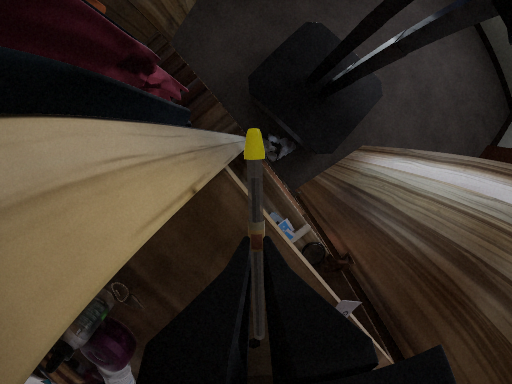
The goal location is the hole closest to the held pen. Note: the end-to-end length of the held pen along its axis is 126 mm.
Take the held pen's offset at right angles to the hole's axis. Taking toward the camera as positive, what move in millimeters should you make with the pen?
-4.8 mm

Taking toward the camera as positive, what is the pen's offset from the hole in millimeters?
4.8 mm

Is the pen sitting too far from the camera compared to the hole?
No

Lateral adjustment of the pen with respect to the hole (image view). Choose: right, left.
Left
